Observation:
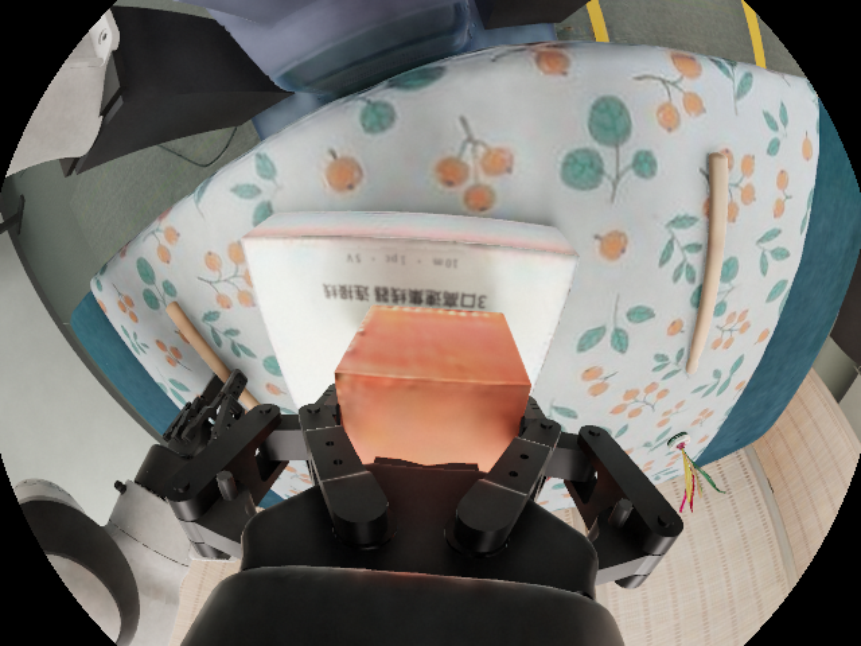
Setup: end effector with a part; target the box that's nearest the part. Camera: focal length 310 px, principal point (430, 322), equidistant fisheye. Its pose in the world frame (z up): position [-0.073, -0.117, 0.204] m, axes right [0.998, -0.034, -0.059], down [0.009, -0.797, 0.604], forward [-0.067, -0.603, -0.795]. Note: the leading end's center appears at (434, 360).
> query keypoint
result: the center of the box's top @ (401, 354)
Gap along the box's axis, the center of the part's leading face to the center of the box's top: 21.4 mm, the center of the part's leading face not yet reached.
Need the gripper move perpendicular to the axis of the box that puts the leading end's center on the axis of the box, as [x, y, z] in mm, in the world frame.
[-23.9, -15.0, 0.0]
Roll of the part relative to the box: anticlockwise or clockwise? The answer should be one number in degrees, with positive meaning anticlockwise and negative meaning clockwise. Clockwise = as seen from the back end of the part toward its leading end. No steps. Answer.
1
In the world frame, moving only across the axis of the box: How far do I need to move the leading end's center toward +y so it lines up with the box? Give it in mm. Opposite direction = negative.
-15.0
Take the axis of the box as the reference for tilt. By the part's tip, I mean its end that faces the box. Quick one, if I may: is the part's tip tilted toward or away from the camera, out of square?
Away
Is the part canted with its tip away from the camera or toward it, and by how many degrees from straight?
Tip away from the camera, 12°
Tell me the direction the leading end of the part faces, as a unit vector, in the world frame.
[-0.02, -0.21, -0.98]
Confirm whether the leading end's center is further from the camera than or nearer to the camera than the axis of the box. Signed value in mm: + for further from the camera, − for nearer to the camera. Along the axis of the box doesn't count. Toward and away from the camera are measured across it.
-18.6
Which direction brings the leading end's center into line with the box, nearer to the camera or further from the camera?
Further
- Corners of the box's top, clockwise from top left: (240, 237), (582, 255), (517, 429), (296, 409)
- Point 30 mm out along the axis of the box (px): (395, 387)
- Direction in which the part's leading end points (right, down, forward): [0.05, -0.43, 0.90]
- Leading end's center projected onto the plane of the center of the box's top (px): (436, 337)
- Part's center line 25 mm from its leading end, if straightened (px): (432, 393)
